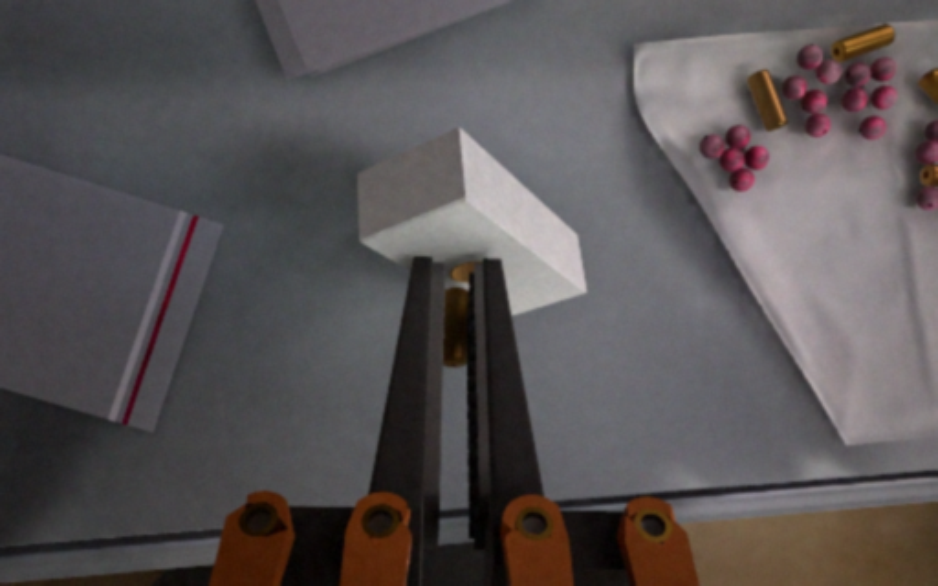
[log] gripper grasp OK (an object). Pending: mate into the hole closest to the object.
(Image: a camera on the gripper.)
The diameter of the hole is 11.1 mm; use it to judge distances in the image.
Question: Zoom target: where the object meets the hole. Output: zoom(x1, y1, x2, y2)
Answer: zoom(360, 220, 550, 410)
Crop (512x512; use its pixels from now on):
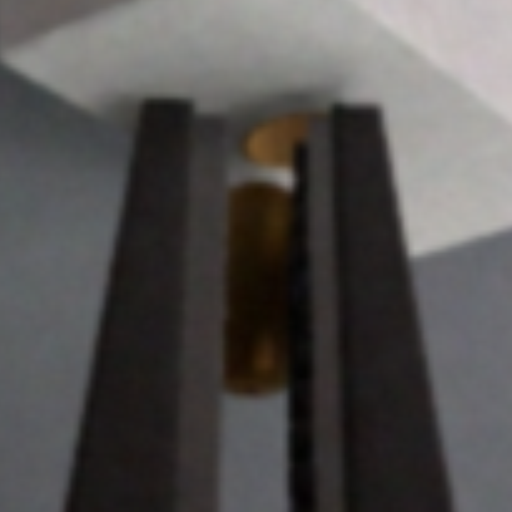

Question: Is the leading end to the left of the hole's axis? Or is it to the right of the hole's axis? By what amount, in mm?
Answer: 5 mm left

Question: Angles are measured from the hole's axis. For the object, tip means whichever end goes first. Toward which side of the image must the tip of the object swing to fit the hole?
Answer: Left

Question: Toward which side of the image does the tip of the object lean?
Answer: Right

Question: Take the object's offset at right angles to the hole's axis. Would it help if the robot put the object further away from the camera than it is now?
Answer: No

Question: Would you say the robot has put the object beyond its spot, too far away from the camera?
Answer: Yes

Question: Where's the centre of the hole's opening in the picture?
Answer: (306, 141)

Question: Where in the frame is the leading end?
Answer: (261, 191)

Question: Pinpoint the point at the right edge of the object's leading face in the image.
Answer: (300, 193)

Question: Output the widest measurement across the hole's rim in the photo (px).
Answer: 119

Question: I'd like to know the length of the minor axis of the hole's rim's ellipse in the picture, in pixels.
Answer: 51

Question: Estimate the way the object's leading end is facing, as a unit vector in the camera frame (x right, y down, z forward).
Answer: [0.06, -0.94, 0.34]

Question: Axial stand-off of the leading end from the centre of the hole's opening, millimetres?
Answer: 4 mm

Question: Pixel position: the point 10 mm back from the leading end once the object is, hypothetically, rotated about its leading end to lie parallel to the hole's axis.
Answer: (269, 289)

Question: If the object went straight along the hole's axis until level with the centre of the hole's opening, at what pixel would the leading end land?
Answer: (258, 158)

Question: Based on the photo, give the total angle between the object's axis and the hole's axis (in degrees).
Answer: 9
